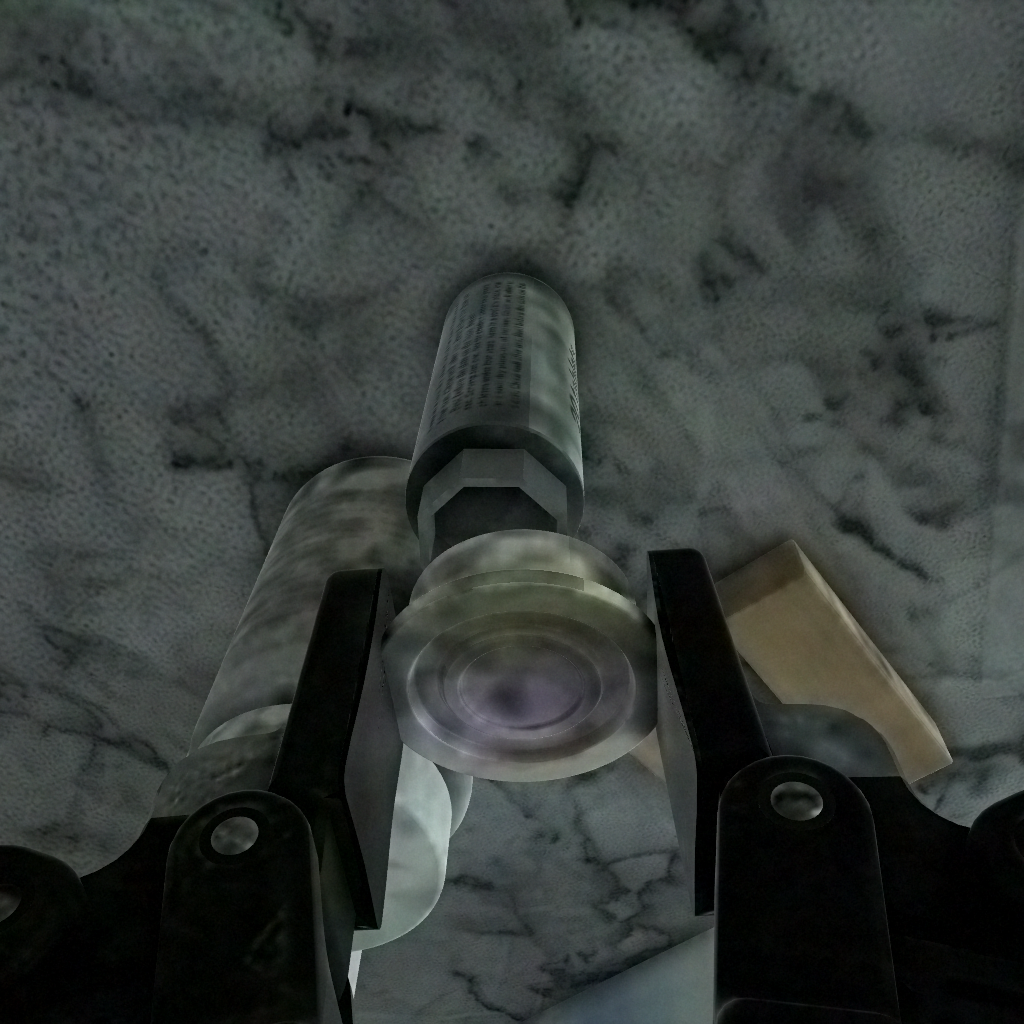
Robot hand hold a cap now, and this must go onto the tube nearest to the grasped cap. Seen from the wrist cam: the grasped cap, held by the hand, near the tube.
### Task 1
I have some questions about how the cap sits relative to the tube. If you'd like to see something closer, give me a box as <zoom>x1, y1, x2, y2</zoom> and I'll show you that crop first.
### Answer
<zoom>370, 270, 910, 810</zoom>
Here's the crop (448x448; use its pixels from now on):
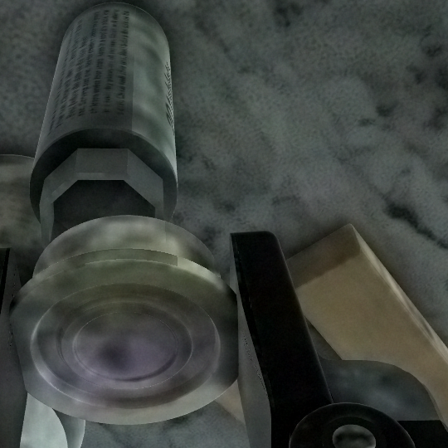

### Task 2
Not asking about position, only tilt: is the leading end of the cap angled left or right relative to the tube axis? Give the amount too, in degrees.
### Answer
1° left

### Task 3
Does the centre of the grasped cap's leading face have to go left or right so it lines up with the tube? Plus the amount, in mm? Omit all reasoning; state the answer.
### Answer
4.6 mm left

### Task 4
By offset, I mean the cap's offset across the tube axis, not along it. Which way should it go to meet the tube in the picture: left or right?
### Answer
Left

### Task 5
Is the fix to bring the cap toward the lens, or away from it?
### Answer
Away from the lens, 5.5 mm.

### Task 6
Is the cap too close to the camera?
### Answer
Yes.

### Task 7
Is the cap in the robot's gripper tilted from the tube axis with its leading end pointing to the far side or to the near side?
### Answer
near side

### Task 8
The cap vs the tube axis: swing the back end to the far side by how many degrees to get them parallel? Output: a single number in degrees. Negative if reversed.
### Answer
-9

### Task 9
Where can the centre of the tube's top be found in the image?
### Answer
[101, 226]

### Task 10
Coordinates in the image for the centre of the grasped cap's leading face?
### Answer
[126, 285]

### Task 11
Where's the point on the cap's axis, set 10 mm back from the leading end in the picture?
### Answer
[126, 335]

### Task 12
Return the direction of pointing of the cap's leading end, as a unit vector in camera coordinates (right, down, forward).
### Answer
[0.01, -0.64, 0.77]

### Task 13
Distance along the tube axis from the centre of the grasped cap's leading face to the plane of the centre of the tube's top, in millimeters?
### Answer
24.5 mm

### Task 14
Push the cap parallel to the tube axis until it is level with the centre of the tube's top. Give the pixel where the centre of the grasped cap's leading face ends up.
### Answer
[129, 201]

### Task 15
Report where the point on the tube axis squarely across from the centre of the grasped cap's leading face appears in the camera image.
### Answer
[94, 311]
